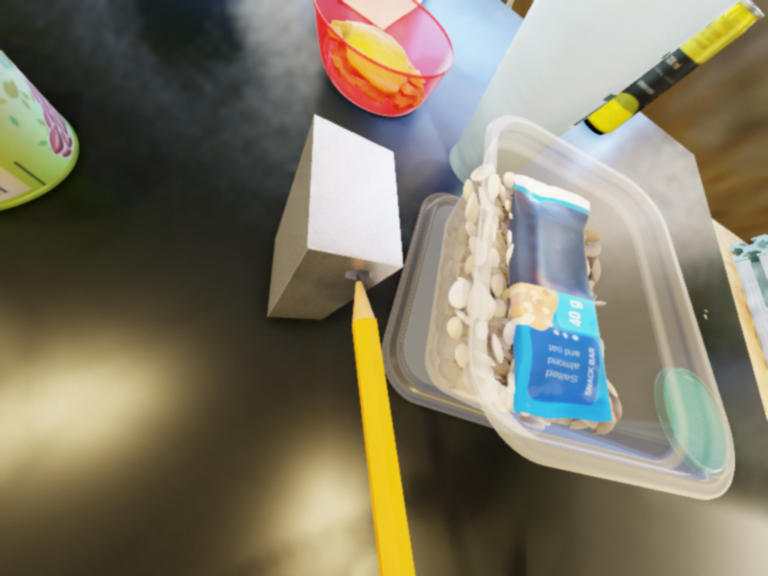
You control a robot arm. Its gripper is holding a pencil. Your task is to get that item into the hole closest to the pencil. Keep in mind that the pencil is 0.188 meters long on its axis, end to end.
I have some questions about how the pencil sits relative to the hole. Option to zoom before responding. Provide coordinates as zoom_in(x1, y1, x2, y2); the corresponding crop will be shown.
zoom_in(290, 230, 440, 380)
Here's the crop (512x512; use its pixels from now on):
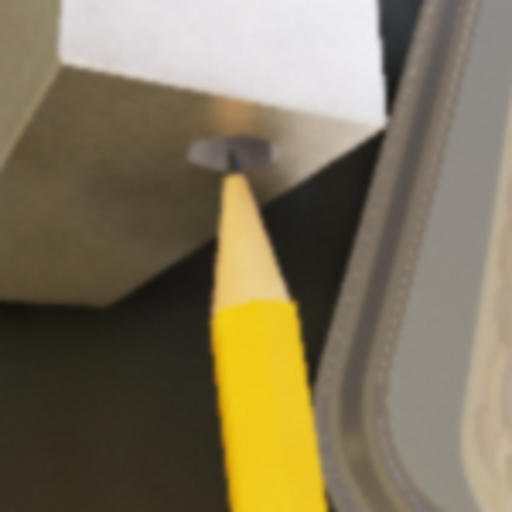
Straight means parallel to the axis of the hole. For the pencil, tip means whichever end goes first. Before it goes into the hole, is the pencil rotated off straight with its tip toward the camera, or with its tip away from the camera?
It's rotated with its tip away from the camera.
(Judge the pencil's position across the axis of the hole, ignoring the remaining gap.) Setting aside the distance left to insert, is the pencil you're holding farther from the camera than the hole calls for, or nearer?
Nearer
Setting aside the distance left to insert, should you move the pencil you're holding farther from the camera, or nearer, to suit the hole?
Farther
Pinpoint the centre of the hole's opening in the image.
(234, 154)
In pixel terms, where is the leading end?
(231, 150)
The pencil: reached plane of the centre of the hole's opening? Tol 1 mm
Yes
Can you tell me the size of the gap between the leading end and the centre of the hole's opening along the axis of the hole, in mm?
1 mm
